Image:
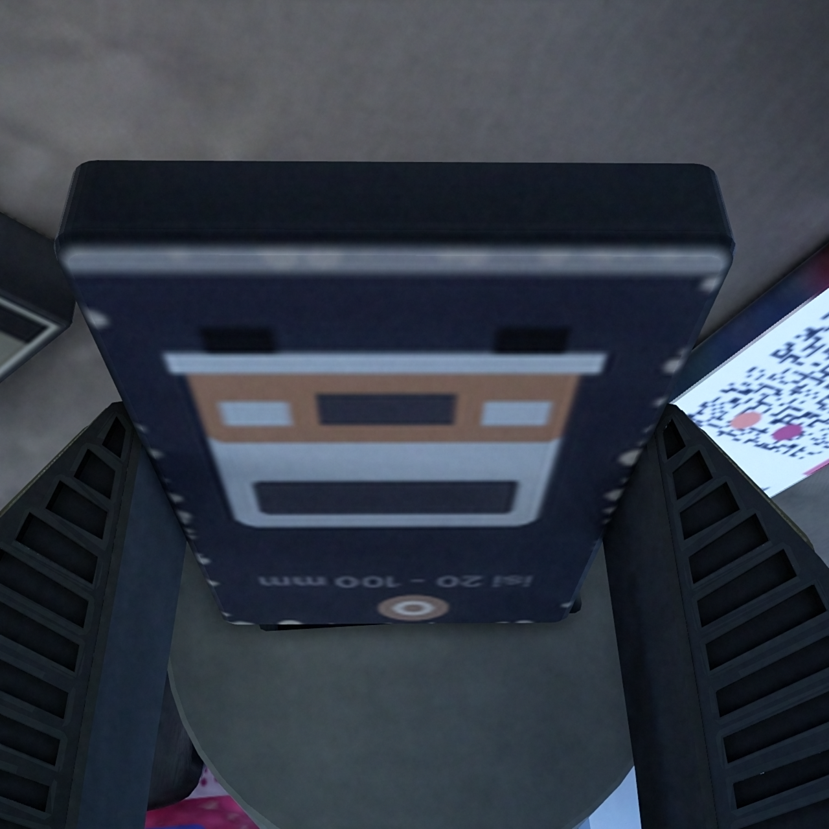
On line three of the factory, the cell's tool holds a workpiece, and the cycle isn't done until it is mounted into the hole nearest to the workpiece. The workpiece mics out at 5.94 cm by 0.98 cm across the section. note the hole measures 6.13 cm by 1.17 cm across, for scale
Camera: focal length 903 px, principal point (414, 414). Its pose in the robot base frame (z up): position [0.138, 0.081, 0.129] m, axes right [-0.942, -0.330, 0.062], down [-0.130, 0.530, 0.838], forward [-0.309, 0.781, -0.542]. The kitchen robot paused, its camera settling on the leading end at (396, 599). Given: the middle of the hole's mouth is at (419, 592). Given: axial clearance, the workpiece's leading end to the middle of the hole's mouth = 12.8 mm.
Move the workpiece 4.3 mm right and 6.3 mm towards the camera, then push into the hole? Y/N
No. That move goes the wrong way. Twist the workpiece 3° counterclockwise, as seen from its tail end. Shift the workpiece 4.3 mm right and 6.3 mm away from the camera. Then push it straight in.
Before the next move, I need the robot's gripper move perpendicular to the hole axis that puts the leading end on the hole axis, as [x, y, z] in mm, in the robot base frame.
[-4.4, -1.5, -6.0]
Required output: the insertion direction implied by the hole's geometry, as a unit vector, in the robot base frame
[-0.33, 0.94, 0.00]
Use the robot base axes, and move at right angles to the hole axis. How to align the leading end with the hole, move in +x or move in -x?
-x
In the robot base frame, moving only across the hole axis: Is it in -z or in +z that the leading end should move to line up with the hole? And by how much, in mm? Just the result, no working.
-z, 6.0 mm
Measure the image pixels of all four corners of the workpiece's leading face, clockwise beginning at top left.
(231, 573), (559, 572), (565, 625), (225, 627)
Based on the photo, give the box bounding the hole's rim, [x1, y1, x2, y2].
[257, 555, 583, 631]
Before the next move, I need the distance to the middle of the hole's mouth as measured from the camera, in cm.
17.6 cm
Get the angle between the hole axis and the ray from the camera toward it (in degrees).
22°
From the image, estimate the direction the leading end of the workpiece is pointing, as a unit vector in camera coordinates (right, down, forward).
[-0.02, 0.54, 0.84]
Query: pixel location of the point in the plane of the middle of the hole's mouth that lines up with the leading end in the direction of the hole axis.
(397, 624)
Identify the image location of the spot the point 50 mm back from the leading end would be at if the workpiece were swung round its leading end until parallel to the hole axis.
(389, 455)
